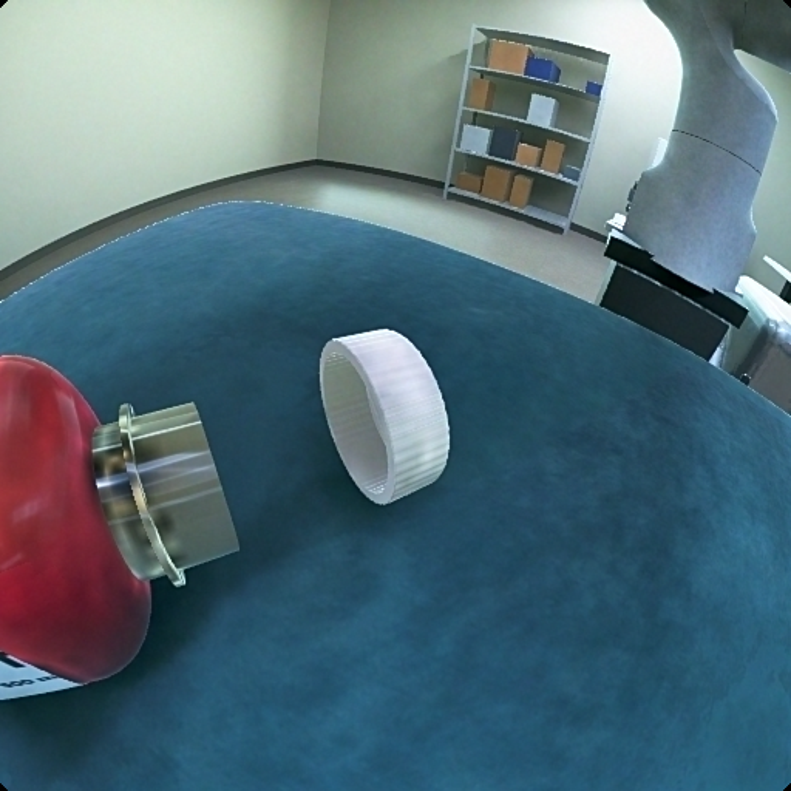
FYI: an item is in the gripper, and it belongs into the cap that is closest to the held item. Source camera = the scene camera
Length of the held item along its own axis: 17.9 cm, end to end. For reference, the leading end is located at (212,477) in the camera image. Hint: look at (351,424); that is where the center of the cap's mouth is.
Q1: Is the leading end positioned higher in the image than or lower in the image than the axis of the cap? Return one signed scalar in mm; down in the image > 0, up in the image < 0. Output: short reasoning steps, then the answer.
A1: Leading end at (212,477), cap at (351,424)
Gap along the axis ≈ 33.6 mm
Pushed straight in, it lands at (351,431)
Its miss has a component of 6.7 px down in the image
Scale that way ≈ 4.31 px/mm
Offset = 6.7 / 4.31 = 1.6 mm
Answer: 1.6
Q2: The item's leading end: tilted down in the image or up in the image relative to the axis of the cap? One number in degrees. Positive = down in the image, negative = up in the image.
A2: 1
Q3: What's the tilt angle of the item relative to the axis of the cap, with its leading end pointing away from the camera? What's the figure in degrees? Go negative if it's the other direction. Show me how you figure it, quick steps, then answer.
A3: If it were straight, the item would be seen about 94° from end-on
It's seen about 86° from end-on
Its back end leans 94 - 86 = 8° toward the camera, so its leading end points away from the camera
Answer: 8
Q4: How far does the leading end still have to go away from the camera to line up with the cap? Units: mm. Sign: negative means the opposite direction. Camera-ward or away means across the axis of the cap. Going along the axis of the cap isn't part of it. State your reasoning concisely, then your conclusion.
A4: Leading end at (212,477), cap at (351,424)
Gap along the axis ≈ 33.6 mm
Pushed straight in, it lands at (351,431)
Its miss has a component of 1.7 px away from the camera
Scale that way ≈ 1.33 px/mm
Offset = 1.7 / 1.33 = 1.3 mm
Answer: -1.3
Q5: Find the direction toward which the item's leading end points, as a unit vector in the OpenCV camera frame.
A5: [0.80, -0.23, 0.55]
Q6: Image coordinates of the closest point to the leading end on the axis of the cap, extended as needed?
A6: (209,470)
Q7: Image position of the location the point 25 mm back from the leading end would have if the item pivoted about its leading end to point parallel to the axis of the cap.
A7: (111,509)
